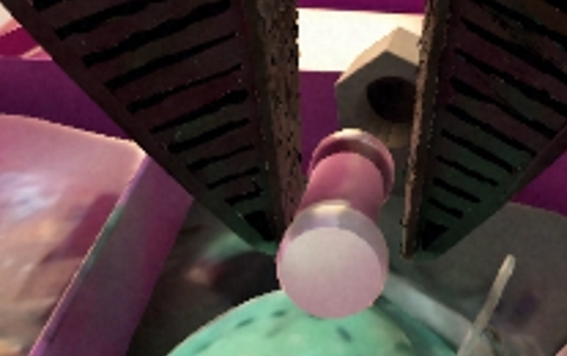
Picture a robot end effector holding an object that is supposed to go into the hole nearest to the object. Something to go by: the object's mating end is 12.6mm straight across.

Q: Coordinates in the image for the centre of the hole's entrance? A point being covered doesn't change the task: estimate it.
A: [391, 112]
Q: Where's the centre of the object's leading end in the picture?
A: [353, 167]
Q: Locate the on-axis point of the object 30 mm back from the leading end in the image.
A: [323, 245]
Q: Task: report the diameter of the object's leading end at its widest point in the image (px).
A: 83 px
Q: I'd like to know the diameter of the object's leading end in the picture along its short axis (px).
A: 77 px
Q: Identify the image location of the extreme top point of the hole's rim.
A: [391, 75]
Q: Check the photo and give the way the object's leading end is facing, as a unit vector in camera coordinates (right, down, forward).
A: [-0.01, -0.30, 0.95]
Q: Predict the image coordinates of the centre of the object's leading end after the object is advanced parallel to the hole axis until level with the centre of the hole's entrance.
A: [373, 119]
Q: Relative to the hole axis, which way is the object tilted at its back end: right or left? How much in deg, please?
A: right, 0.1 degrees
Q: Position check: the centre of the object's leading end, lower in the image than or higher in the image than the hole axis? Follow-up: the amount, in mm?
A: lower, 1.5 mm
